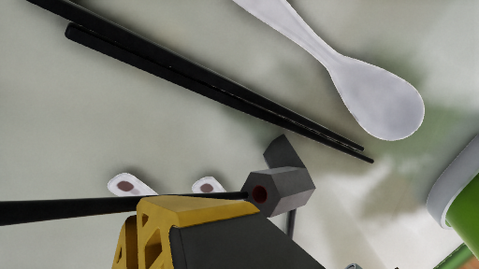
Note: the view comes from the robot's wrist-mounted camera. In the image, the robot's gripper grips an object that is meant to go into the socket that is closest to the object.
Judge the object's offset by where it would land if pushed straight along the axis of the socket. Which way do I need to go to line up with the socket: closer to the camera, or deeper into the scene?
Closer to the camera.

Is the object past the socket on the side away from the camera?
Yes

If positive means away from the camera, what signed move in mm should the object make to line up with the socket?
-8 mm

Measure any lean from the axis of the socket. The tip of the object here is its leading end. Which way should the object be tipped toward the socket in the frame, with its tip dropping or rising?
rising

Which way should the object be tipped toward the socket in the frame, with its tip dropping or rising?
rising
